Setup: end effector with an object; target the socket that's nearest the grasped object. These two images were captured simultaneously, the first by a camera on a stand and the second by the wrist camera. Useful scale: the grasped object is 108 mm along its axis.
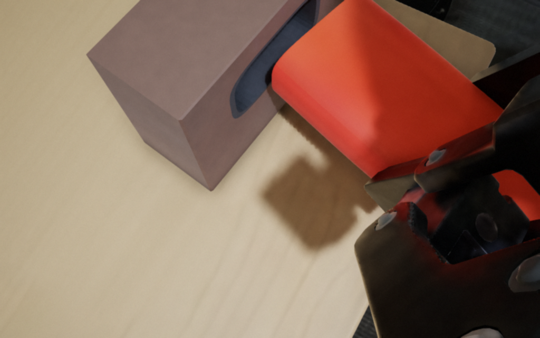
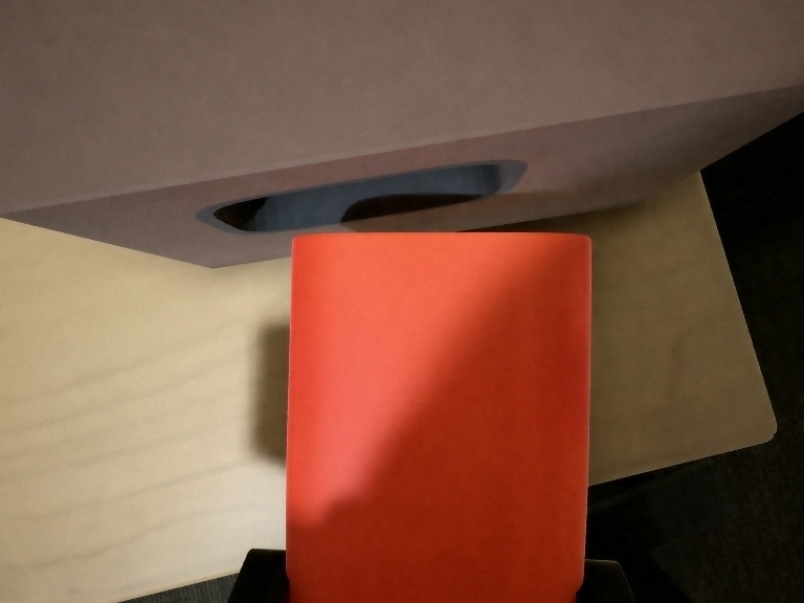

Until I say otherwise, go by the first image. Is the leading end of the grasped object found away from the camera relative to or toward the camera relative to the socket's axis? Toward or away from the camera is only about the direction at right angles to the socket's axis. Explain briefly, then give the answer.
The first image: leading end at (316, 40), socket at (277, 55)
The second image: leading end at (438, 241), socket at (364, 202)
Let g be the gap along the axis, d the offset away from the first image's camera, and s the offset downward in the first image
s ≈ -10.5 mm
In the first image it looks 8.1 mm out along the axis: 0.94 g + 0.33 d + 0.01 s = 8.1
In the second image it looks 9.8 mm across the axis (right is positive): 0.56 d - 0.83 s = 9.8
Solving: g = 8.0 mm, d = 1.9 mm
So: Away
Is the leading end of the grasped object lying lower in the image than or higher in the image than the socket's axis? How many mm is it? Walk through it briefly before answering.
Leading end at (316, 40), socket at (277, 55)
Gap along the axis ≈ 8.0 mm
Pushed straight in, it lands at (295, 28)
Its miss has a component of 33.3 px up in the image
Scale that way ≈ 3.18 px/mm
Offset = 33.3 / 3.18 = 10.5 mm
So: Higher, 10.5 mm
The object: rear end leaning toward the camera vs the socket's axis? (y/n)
Yes
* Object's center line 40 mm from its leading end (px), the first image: (411, 122)
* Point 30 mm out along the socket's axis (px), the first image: (354, 105)
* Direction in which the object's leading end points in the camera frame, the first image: [-0.69, -0.67, 0.26]
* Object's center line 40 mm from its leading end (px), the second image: (434, 522)
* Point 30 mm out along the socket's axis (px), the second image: (392, 399)
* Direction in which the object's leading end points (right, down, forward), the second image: [0.02, -1.00, 0.03]
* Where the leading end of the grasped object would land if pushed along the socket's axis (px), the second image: (430, 186)
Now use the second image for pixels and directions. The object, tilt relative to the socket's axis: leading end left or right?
Right
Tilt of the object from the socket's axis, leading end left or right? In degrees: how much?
Right, 9 degrees
